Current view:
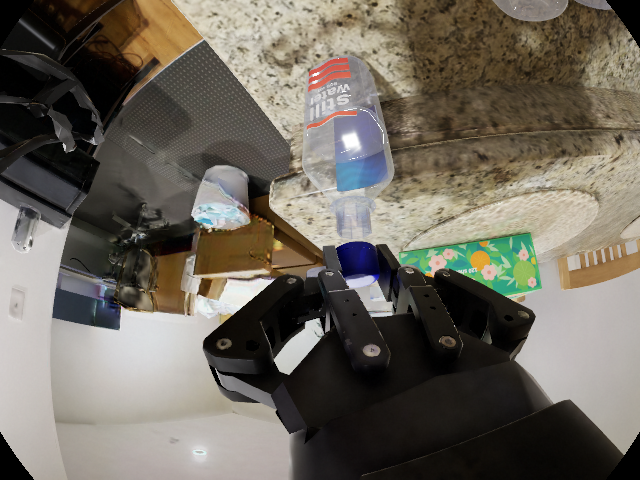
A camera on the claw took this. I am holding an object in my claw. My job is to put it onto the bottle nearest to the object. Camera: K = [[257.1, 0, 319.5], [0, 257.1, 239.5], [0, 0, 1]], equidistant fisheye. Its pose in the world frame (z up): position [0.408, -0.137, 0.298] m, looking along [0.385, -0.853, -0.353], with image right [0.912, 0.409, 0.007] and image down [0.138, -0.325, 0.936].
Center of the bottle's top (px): [354, 233]
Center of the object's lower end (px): [354, 252]
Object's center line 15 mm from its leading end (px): [356, 273]
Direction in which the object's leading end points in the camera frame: [-0.03, -0.85, 0.52]
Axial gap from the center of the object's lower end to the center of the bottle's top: 12.7 mm
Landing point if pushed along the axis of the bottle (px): [353, 234]
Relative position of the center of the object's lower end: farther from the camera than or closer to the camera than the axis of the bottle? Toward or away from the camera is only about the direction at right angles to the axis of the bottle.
Farther
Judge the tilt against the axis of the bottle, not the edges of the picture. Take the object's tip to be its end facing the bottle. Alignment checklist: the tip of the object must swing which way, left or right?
right
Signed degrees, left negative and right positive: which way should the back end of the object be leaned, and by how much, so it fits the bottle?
-3.0°
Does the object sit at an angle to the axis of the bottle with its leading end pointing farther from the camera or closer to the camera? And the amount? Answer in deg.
10.6 degrees farther
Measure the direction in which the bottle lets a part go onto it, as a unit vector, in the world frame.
[0.00, 0.00, -1.00]
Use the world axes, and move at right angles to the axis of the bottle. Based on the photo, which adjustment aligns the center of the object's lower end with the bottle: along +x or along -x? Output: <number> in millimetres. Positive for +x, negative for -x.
-1.0
